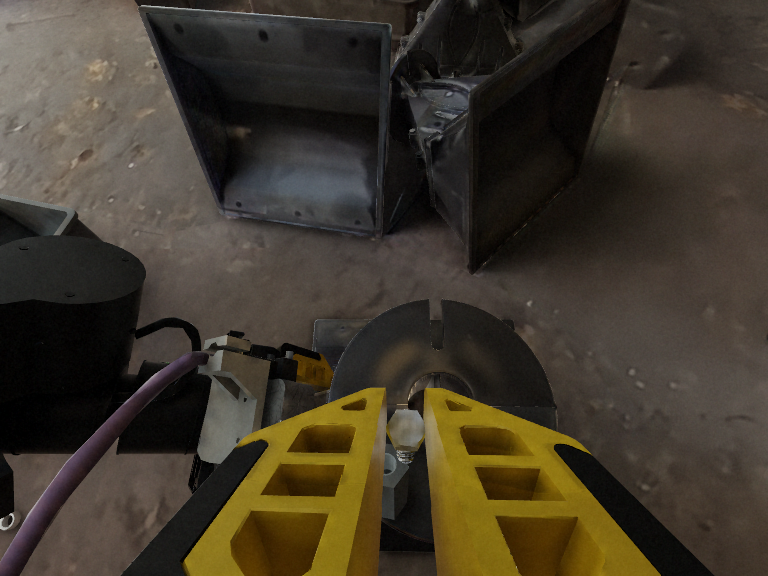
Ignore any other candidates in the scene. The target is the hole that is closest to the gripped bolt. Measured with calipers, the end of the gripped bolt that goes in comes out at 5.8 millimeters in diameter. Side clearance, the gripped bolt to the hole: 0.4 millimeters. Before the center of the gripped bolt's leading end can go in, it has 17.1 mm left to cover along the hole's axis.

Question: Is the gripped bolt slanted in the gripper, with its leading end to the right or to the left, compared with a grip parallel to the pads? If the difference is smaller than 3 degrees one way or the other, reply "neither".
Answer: neither

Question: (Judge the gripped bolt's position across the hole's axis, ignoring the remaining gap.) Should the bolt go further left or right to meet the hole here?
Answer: left

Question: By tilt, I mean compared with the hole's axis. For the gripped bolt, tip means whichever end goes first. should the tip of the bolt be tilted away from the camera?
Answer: no

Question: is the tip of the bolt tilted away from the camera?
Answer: yes

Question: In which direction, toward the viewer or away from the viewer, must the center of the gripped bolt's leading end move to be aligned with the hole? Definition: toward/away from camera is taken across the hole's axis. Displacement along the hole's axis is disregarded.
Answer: Away

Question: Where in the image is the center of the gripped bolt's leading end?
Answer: (405, 454)

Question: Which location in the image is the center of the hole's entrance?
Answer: (385, 464)

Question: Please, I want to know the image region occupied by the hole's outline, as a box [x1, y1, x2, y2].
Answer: [376, 454, 395, 473]

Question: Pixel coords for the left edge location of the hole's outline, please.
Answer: (376, 463)

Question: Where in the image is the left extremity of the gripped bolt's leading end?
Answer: (396, 454)

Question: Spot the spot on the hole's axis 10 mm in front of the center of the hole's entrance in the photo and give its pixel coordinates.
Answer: (385, 452)

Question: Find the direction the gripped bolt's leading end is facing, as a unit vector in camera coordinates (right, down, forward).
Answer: [0.04, 0.67, 0.74]

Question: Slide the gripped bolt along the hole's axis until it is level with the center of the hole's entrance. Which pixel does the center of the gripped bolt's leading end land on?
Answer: (404, 474)
